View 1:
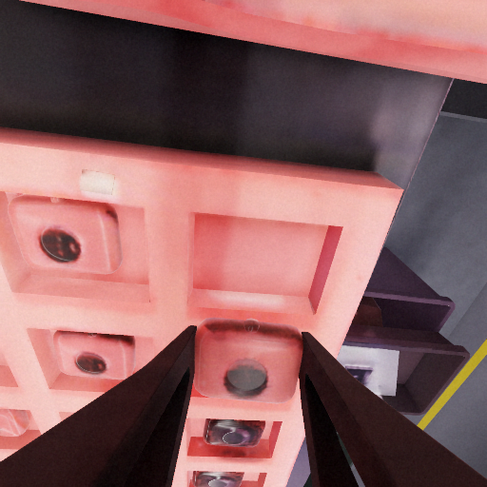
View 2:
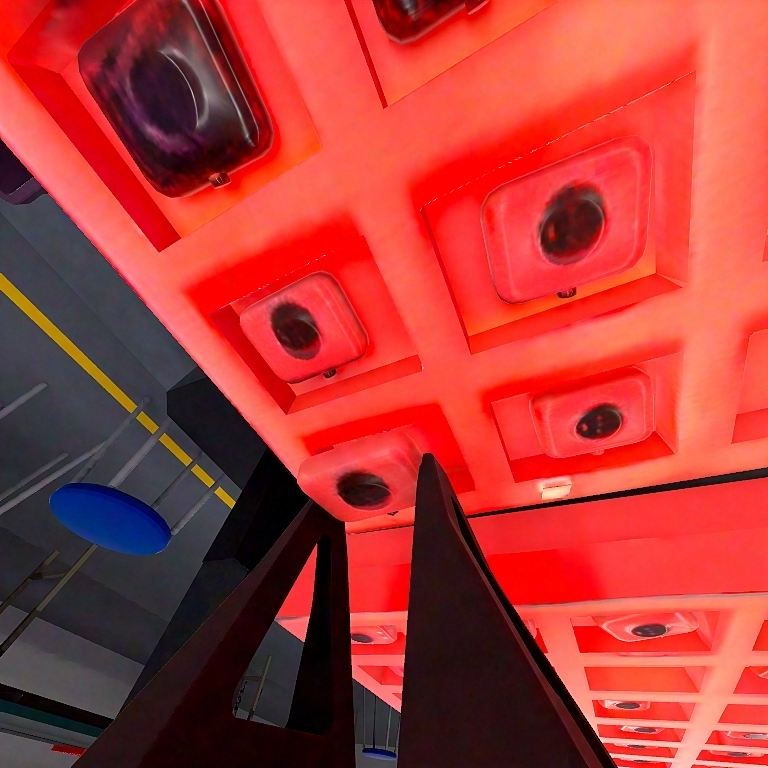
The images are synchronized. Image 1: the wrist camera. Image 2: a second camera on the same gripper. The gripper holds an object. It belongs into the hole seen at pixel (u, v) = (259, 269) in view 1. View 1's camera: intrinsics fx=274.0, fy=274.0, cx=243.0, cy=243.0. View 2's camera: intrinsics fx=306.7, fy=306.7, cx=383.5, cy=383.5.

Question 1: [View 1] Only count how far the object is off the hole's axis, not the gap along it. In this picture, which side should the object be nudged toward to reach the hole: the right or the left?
It should be nudged toward the right.
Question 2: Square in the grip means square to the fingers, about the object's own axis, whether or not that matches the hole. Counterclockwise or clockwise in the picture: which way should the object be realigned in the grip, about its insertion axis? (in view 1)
counterclockwise
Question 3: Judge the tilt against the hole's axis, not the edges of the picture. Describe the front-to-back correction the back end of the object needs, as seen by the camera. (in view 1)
Leaning away from the camera
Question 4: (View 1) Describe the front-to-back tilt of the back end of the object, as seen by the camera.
Leaning toward the camera
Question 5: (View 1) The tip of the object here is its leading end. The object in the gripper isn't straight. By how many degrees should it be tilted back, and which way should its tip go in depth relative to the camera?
8.4°, tip toward the camera
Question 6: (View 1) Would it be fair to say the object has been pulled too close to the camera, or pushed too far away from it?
pushed
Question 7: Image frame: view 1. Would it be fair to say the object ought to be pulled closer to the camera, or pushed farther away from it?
pulled
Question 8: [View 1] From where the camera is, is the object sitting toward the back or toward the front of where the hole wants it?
back
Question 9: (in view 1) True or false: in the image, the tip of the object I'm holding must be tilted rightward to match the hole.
False
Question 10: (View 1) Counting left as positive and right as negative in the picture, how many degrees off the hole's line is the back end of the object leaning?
2.5°
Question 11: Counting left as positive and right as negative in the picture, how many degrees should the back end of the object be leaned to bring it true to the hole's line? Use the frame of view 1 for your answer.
-2.5°
